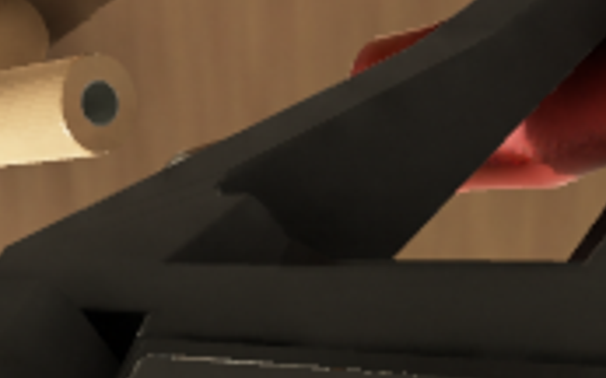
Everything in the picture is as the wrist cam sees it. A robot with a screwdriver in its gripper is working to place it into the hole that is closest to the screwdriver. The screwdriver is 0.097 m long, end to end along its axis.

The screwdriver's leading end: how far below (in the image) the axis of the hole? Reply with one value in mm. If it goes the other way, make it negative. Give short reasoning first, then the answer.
Leading end at (165, 174), hole at (99, 103)
Gap along the axis ≈ 0.8 mm
Pushed straight in, it lands at (160, 174)
Its miss has a component of 78.1 px down in the image
Scale that way ≈ 8.14 px/mm
Offset = 78.1 / 8.14 = 9.6 mm
So: 9.6
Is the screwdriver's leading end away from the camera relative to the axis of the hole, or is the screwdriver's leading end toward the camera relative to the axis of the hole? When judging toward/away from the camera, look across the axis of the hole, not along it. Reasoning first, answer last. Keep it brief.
Leading end at (165, 174), hole at (99, 103)
Gap along the axis ≈ 0.8 mm
Pushed straight in, it lands at (160, 174)
Its miss has a component of 53.8 px away from the camera
Scale that way ≈ 6.0 px/mm
Offset = 53.8 / 6.0 = 9.0 mm
So: Away
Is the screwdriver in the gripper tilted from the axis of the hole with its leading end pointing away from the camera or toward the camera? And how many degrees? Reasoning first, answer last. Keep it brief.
If it were straight, the screwdriver would be seen about 42° from end-on
It's seen about 49° from end-on
Its tail end leans 49 - 42 = 7° away from the camera, so its leading end points toward the camera
So: Toward, 7 degrees
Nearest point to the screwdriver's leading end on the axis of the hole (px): (104, 102)
